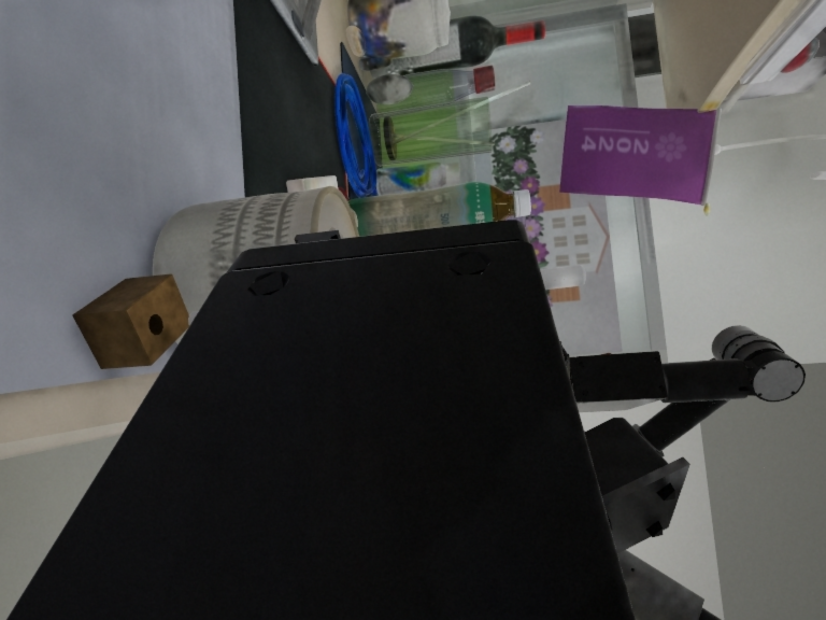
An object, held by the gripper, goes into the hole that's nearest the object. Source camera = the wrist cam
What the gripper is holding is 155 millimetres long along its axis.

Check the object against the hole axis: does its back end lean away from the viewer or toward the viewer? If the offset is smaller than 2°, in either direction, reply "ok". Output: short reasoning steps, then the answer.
Leading end at [192, 321]
50 mm back along its center line: [311, 307]
If it were straight, that would be at [309, 311]
The difference has a component of 2.2 px away from the viewer
At about 0.91 px/mm, that's 2.2 / 0.91 = 2.4 mm
Its back end leans asin(2.4 / 50) = 3° that way, so its leading end points toward the viewer
Answer: away
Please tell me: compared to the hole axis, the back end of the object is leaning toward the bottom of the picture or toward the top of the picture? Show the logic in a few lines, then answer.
Leading end at [192, 321]
50 mm back along its center line: [311, 307]
If it were straight, that would be at [309, 311]
The difference has a component of 4.1 px toward the top of the picture
At about 2.55 px/mm, that's 4.1 / 2.55 = 1.6 mm
Its back end leans asin(1.6 / 50) = 2° that way, so its leading end points toward the bottom of the picture
Answer: up
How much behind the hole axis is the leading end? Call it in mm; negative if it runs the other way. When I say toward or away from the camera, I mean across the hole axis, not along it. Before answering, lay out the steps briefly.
Leading end at [192, 321], hole at [156, 324]
Gap along the axis ≈ 14.2 mm
Pushed straight in, it lands at [160, 324]
Its miss has a component of 4.5 px away from the viewer
Scale that way ≈ 1.65 px/mm
Offset = 4.5 / 1.65 = 2.7 mm
Answer: 2.7
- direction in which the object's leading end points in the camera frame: [-0.99, 0.11, 0.10]
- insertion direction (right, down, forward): [-0.99, 0.08, 0.15]
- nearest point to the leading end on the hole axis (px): [188, 321]
